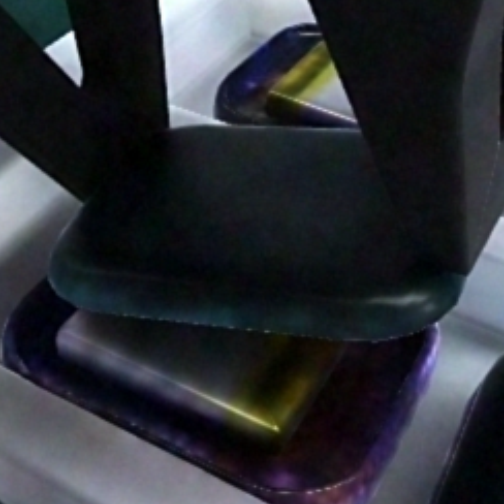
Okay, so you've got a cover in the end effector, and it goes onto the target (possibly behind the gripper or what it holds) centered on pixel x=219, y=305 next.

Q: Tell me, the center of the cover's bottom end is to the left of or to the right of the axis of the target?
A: right

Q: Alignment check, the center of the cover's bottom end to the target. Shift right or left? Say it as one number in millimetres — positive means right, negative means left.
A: -5.1

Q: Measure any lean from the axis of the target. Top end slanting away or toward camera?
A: away

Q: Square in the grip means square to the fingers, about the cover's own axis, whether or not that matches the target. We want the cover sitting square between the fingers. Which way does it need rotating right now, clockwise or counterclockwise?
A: It needs rotating clockwise, by 15°.

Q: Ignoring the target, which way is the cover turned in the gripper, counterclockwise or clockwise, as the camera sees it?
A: It's turned counterclockwise in the gripper.

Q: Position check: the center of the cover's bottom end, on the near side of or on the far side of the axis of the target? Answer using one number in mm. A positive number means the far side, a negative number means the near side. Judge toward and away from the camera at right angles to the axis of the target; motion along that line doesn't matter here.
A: 6.7

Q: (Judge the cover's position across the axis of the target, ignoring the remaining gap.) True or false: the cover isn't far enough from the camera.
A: False

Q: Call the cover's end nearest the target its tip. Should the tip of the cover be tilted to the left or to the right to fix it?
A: The tip should be tilted to the left.

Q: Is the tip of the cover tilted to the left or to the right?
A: The tip is tilted to the right.

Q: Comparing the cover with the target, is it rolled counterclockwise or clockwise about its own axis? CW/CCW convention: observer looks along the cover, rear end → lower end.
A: counterclockwise

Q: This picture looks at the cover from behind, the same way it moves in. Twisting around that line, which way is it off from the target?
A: Counterclockwise.
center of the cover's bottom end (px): (267, 222)
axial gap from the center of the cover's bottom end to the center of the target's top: 7.4 mm
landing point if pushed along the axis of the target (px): (264, 269)
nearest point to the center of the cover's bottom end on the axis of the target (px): (220, 258)
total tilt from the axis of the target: 10°
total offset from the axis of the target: 8.5 mm
